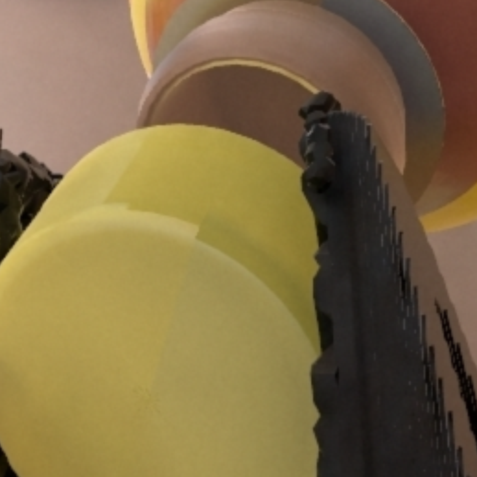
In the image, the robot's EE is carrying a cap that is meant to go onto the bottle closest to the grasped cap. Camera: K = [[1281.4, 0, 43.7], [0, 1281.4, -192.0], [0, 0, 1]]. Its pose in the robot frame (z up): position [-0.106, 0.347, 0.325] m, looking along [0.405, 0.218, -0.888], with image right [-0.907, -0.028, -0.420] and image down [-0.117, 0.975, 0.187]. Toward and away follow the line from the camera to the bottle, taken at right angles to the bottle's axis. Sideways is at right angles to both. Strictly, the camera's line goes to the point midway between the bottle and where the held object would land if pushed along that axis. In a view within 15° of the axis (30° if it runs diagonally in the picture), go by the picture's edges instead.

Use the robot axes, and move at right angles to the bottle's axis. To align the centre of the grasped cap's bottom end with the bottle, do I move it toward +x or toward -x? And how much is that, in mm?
+x, 1 mm
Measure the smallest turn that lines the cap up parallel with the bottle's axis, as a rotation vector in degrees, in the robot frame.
[-3, 4, 0]
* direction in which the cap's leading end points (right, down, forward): [0.36, -0.14, 0.92]
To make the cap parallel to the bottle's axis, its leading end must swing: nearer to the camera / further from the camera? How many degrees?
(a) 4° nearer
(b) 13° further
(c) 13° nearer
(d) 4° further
a
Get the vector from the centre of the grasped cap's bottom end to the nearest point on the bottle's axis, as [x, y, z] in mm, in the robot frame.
[1.0, -2.6, 0.0]
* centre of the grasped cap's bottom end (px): (202, 290)
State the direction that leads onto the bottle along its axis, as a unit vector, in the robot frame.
[0.00, 0.00, -1.00]
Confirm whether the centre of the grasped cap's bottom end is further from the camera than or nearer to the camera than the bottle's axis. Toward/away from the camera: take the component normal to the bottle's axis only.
further
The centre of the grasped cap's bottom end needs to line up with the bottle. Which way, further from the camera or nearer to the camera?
nearer
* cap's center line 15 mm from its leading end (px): (154, 386)
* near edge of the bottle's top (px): (309, 72)
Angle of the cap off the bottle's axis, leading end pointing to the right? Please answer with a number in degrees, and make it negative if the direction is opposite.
-2
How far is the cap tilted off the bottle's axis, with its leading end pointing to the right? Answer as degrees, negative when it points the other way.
-2
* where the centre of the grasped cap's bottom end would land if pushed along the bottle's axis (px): (259, 194)
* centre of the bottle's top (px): (250, 169)
